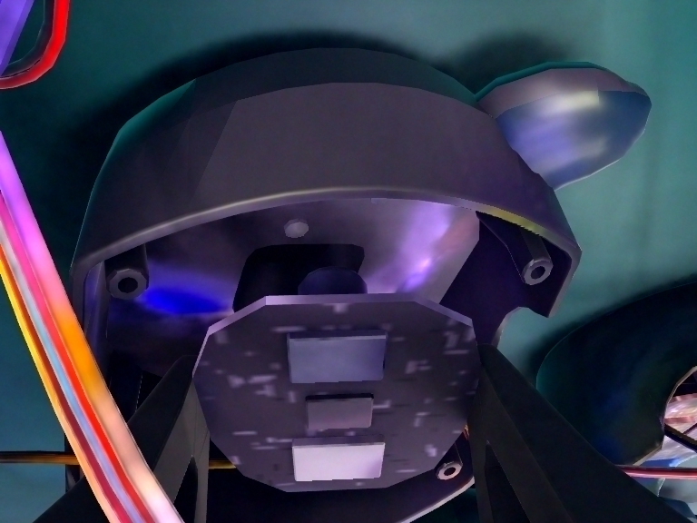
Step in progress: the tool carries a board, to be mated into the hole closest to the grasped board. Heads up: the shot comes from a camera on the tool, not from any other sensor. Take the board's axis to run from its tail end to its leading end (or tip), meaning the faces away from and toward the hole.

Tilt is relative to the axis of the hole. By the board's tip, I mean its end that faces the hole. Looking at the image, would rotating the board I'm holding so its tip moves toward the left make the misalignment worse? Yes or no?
No
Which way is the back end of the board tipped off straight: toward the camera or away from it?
The back end is tipped toward the camera.
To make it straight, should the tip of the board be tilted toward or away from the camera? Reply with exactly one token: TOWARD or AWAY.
TOWARD
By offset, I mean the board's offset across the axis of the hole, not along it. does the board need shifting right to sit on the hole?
no
